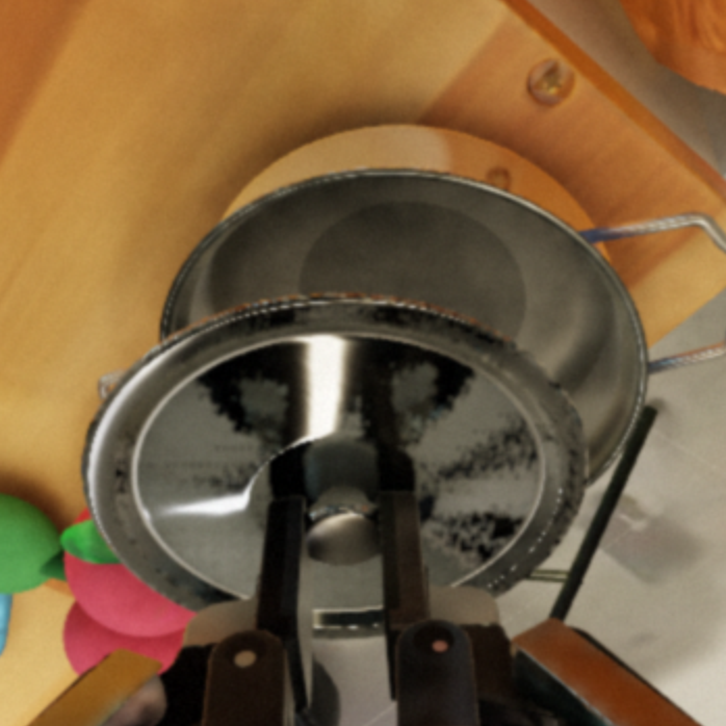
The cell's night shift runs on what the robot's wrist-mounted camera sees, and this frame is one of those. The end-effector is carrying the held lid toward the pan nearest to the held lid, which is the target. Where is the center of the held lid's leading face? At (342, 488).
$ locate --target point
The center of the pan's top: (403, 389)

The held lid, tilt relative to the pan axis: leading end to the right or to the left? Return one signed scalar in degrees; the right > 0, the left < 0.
-7.2
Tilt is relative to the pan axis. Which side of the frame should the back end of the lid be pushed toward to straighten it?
Left
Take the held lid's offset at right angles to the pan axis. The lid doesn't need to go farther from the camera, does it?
No, it doesn't.
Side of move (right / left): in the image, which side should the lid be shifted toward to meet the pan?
Right
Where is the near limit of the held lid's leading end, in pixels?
(361, 287)
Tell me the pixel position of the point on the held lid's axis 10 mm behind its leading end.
(343, 526)
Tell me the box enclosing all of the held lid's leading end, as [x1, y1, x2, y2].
[86, 288, 584, 630]
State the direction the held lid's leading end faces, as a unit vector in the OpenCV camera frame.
[-0.09, -0.73, 0.68]
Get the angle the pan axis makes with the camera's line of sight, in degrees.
41.8°
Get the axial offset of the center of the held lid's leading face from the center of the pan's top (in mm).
18.2 mm
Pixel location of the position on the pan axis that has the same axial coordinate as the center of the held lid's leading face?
(397, 452)
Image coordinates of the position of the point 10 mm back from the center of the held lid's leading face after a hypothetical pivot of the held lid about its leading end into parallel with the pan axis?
(336, 526)
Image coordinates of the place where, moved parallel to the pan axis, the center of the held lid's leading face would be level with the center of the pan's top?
(351, 426)
